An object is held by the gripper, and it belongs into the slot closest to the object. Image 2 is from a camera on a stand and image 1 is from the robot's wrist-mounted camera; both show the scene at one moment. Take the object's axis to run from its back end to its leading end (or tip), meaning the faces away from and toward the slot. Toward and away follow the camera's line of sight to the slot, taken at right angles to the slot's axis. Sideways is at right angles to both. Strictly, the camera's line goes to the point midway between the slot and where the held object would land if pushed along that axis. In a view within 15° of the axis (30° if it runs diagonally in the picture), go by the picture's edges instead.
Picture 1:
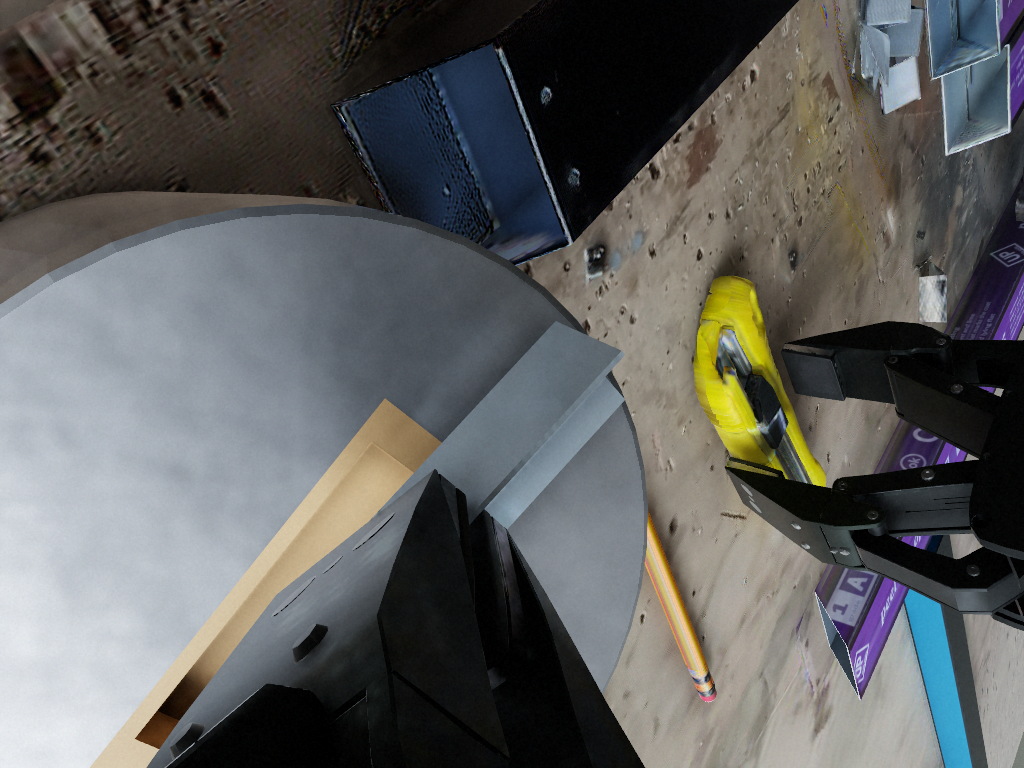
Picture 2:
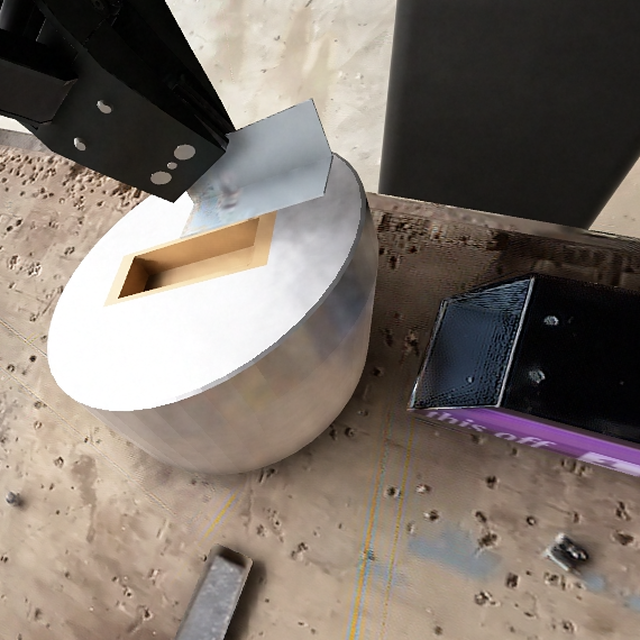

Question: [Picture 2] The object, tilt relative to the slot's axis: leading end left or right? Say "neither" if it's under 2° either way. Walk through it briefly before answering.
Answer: Leading end at (252,200)
10 mm back along its center line: (237,171)
If it were straight, that would be at (238,171)
The difference has a component of 0.9 px left
At about 3.66 px/mm, that's 0.9 / 3.66 = 0.2 mm
Its back end leans asin(0.2 / 10) = 1° that way, so its leading end points right
Answer: neither

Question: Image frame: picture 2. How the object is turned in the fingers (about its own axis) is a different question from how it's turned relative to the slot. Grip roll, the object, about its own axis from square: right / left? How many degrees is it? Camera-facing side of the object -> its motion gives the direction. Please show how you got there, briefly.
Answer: Across its leading end, its midline runs from (188,221) to (329,175)
Square in the fingers, that would run from (188,221) to (329,175)
So it's rolled about 0°
Answer: 0°

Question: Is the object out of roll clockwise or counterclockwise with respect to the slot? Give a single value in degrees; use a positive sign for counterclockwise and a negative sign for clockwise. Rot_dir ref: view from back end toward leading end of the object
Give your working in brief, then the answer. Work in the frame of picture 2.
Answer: Across its leading end, its midline runs from (188,221) to (329,175)
Matched to the slot, that would run from (187,225) to (329,171)
So it's rolled about 4° clockwise
Answer: -4

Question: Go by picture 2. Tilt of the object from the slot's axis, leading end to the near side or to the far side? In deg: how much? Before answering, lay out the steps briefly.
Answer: Leading end at (252,200)
10 mm back along its center line: (237,171)
If it were straight, that would be at (238,171)
The difference has a component of 0.5 px to the far side
At about 1.63 px/mm, that's 0.5 / 1.63 = 0.3 mm
Its back end leans asin(0.3 / 10) = 2° that way, so its leading end points to the near side
Answer: Near side, 2°

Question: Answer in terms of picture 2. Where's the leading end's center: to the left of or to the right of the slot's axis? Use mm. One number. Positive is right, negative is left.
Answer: 27.5

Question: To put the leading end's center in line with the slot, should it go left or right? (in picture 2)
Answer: Left

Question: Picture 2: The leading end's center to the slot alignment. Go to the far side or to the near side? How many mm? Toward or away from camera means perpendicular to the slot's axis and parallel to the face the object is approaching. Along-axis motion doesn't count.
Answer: Far side, 14.3 mm

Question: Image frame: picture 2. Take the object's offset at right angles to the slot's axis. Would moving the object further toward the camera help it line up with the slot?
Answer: No
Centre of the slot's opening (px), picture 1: (315,620)
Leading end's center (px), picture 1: (477,483)
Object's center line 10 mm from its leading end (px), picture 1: (507,511)
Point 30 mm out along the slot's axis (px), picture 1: (382,741)
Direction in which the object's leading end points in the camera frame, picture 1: [-0.43, -0.27, 0.86]
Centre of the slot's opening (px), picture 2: (185,259)
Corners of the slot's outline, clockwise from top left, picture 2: (134,256), (259,217), (249,263), (117,298)
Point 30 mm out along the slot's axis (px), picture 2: (136,185)
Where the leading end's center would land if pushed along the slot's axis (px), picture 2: (268,234)
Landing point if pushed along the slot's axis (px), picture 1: (441,453)

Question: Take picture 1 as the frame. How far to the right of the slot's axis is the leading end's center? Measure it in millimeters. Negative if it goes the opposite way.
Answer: 29.9
